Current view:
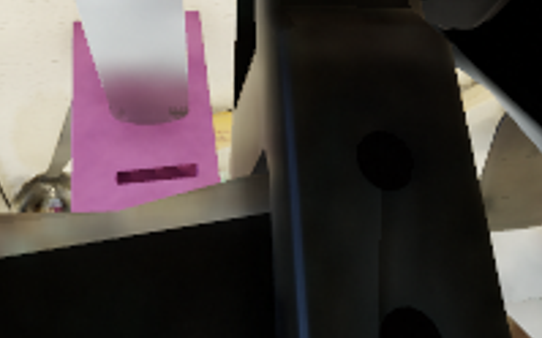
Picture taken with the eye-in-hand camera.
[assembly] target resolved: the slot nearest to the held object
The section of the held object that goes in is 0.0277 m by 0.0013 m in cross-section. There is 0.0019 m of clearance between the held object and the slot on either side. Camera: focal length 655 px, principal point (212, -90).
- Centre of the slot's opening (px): (157, 173)
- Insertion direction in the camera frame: [-0.05, 0.59, 0.81]
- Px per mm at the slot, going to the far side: 2.7
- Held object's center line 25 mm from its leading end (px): (148, 98)
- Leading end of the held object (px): (151, 123)
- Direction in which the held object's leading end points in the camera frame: [-0.03, 0.59, 0.81]
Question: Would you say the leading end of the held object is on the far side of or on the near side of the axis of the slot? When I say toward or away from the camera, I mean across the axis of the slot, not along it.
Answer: Far side
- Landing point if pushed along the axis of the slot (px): (152, 139)
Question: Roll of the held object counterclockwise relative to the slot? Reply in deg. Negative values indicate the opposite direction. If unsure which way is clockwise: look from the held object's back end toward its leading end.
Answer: -4
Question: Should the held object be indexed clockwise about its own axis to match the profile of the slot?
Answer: No
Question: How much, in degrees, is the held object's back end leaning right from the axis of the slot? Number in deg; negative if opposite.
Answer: -1
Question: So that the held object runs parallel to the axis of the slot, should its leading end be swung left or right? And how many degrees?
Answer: 1° left
